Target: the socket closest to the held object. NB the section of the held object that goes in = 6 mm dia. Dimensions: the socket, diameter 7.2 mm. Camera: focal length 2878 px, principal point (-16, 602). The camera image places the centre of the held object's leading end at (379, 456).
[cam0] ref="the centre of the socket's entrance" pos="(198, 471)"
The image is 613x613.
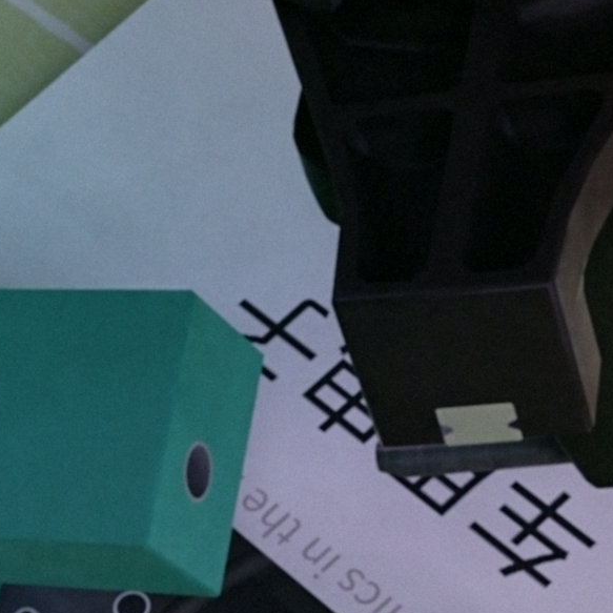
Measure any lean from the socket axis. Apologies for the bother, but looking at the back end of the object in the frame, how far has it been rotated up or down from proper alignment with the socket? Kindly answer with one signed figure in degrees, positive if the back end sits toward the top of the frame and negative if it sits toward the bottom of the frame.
+7°

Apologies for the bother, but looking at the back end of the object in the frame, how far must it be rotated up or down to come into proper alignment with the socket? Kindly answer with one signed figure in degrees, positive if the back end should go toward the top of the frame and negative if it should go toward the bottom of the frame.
-7°

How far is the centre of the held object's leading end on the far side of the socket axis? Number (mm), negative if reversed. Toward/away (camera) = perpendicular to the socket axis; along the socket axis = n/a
+0.4

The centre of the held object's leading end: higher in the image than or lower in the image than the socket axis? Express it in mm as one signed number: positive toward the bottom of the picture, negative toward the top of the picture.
-2.9

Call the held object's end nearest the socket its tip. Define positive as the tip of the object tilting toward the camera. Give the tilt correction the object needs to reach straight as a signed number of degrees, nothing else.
-8

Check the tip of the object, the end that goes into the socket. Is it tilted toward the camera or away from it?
Toward the camera

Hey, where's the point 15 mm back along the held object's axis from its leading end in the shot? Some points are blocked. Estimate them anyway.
(493, 446)

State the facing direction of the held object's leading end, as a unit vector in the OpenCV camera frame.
[-0.92, 0.07, 0.40]

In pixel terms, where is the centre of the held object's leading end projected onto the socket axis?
(377, 479)

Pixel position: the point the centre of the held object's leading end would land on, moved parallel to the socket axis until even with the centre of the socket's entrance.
(200, 450)
